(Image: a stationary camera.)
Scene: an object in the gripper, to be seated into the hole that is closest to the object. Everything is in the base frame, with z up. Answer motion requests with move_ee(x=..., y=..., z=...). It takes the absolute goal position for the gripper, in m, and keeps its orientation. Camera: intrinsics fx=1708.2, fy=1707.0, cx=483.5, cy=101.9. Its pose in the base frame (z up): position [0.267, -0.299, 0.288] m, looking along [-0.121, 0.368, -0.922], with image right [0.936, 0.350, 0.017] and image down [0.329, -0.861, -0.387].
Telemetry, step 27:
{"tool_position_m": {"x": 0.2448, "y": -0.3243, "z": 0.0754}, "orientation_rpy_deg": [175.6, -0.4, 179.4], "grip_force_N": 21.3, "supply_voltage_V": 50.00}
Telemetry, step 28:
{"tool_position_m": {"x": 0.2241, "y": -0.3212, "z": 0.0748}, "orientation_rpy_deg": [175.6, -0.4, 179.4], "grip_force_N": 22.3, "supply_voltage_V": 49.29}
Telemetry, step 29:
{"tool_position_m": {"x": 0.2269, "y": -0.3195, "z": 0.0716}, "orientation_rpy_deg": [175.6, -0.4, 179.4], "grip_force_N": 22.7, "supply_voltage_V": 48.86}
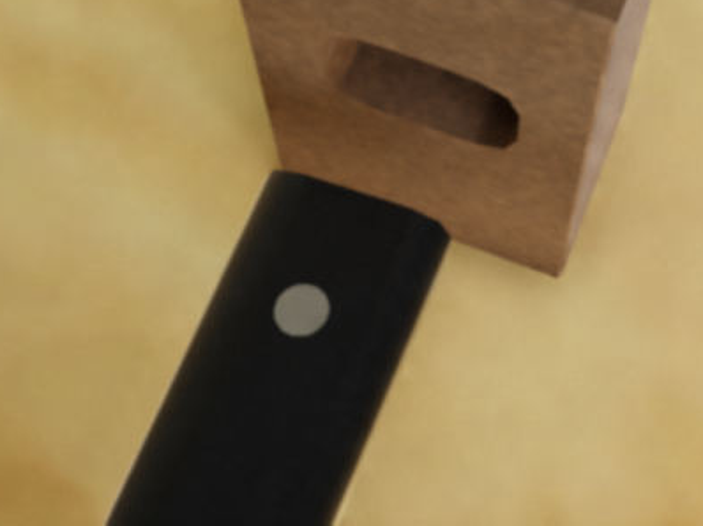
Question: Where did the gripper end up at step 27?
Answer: {"x": 0.2448, "y": -0.3243, "z": 0.0754}

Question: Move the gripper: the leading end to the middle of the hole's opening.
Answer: move_ee(x=0.2296, y=-0.3040, z=0.0810)

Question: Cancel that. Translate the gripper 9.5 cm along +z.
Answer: move_ee(x=0.2269, y=-0.3195, z=0.1666)
